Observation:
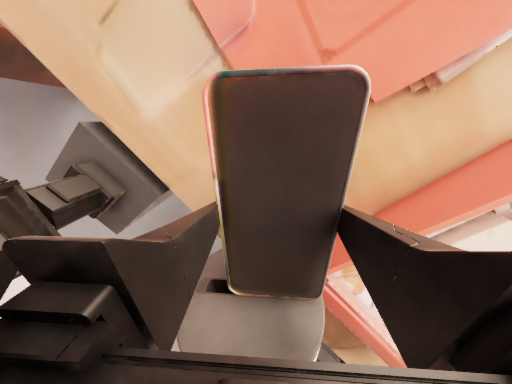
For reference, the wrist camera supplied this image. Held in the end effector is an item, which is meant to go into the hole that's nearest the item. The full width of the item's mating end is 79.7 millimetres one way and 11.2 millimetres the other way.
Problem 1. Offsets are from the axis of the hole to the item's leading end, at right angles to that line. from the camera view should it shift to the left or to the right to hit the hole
to the left

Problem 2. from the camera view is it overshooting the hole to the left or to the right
to the right

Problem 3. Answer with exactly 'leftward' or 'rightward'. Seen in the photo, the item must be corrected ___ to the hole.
leftward

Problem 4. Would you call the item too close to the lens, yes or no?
Yes

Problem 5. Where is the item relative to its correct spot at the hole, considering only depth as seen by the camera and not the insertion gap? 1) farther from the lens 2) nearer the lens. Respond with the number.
2

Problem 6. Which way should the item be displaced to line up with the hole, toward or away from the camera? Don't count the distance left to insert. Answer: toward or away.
away
